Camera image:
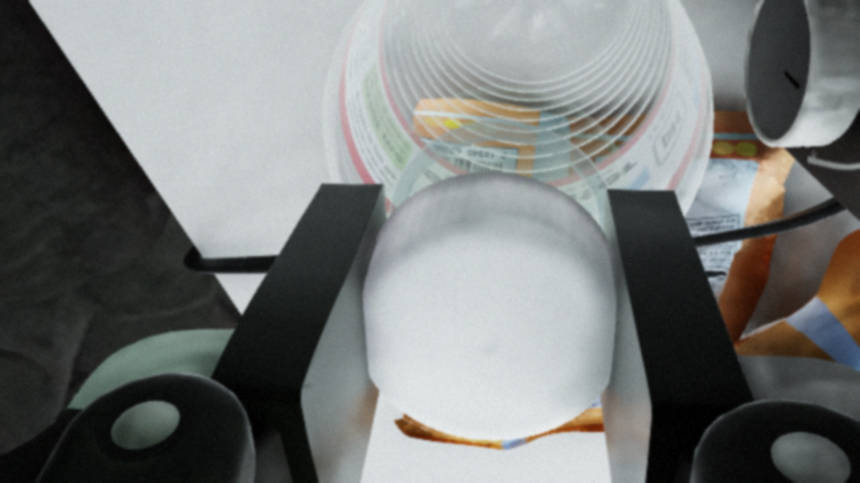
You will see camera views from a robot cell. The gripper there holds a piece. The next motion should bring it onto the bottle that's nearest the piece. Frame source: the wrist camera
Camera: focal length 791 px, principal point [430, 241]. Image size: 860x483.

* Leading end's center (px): [490, 284]
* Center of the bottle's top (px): [500, 232]
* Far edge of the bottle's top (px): [488, 325]
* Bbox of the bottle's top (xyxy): [388, 124, 617, 326]
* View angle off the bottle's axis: 28°
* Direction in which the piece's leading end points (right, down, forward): [0.10, -0.49, 0.87]
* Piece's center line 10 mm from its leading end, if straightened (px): [483, 337]
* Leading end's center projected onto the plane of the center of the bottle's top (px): [497, 234]

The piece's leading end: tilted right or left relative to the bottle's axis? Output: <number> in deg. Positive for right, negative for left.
-2

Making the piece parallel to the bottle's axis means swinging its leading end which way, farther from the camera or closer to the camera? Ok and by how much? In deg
0°
